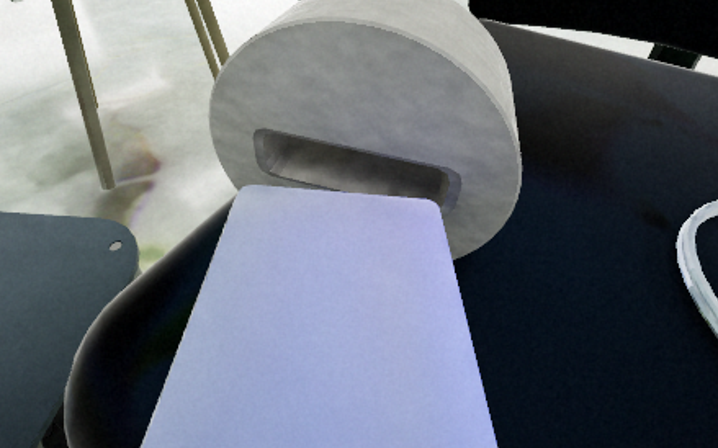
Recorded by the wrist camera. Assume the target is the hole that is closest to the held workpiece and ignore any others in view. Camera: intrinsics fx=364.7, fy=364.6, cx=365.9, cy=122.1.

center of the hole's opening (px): x=351, y=172
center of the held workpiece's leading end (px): x=339, y=205
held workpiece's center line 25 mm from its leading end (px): x=335, y=285
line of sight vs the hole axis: 46 degrees
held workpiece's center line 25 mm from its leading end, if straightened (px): x=307, y=283
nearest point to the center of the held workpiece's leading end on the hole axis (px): x=339, y=201
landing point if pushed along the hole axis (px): x=352, y=176
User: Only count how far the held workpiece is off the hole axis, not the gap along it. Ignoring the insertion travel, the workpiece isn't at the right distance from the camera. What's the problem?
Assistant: It's too far from the camera.
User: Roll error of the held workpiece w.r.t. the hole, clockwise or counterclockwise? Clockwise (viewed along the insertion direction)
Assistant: clockwise
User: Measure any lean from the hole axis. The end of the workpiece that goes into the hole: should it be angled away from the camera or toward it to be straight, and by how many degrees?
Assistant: Toward the camera, 6°
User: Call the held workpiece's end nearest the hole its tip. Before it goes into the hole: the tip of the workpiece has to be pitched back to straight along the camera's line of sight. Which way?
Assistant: Toward the lens
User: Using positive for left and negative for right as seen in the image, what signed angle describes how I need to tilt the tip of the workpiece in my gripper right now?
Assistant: -14°
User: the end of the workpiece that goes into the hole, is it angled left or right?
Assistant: left
